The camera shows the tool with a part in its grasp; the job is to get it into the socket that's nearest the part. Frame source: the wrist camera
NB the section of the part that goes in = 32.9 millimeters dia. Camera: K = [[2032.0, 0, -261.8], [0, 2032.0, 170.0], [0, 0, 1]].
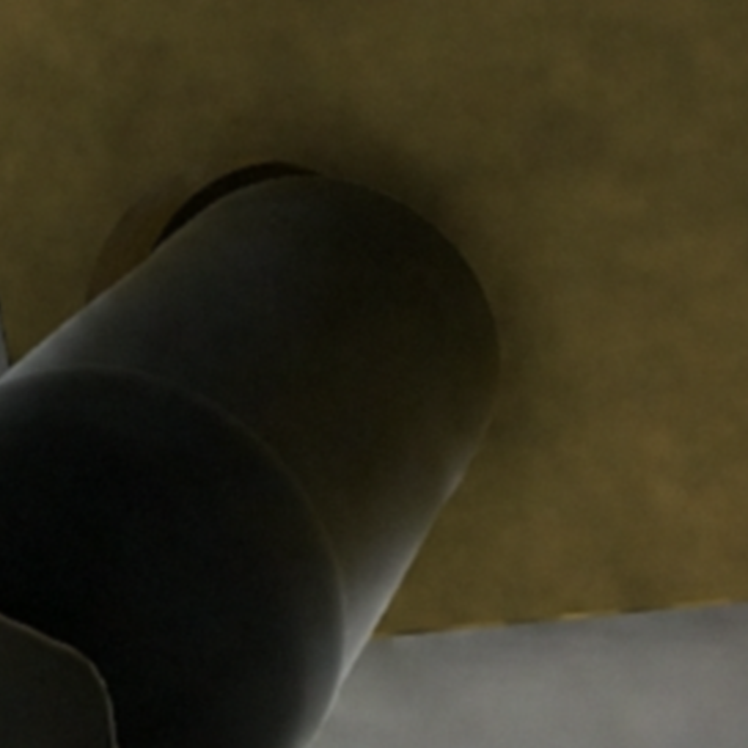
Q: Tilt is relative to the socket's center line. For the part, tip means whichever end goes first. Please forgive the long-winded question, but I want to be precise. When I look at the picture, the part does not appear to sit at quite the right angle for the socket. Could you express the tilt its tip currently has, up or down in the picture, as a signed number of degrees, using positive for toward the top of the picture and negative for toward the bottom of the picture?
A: +14°

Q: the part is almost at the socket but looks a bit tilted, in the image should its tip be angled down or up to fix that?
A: its tip should be angled down.

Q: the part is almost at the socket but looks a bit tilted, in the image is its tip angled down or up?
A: its tip is angled up.

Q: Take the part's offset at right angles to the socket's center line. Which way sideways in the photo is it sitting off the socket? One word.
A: right

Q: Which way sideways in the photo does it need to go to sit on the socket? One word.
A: left

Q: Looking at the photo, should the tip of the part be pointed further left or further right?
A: It should be pointed further left.

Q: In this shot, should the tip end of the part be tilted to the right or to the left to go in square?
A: It should be tilted to the left.

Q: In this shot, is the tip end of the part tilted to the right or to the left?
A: It's tilted to the right.
